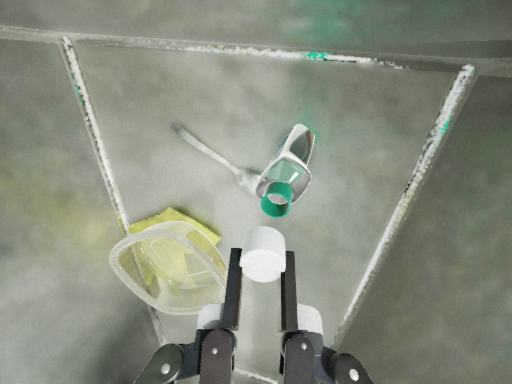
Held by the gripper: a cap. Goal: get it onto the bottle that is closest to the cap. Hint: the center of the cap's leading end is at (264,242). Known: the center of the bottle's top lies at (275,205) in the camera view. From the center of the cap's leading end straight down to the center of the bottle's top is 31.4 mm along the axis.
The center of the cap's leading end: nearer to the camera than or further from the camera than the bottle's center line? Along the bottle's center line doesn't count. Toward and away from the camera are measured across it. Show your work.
Leading end at (264,242), bottle at (275,205)
Gap along the axis ≈ 31.4 mm
Pushed straight on, it lands at (274,210)
Its miss has a component of 5.2 px further from the camera
Scale that way ≈ 1.2 px/mm
Offset = 5.2 / 1.2 = 4.3 mm
Answer: Further
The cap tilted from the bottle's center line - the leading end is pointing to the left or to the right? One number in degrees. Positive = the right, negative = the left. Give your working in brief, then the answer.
Leading end at (264,242)
10 mm back along its center line: (263,255)
If it were straight, that would be at (260,255)
The difference has a component of 2.8 px to the right
At about 1.9 px/mm, that's 2.8 / 1.9 = 1.5 mm
Its tail end leans asin(1.5 / 10) = 9° that way, so its leading end points to the left
Answer: -9
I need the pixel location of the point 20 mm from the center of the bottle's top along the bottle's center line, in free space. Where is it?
(269,224)
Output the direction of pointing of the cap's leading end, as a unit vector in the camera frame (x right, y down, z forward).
[0.09, -0.49, 0.87]
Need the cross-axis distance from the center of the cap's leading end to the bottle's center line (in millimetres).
4.4 mm
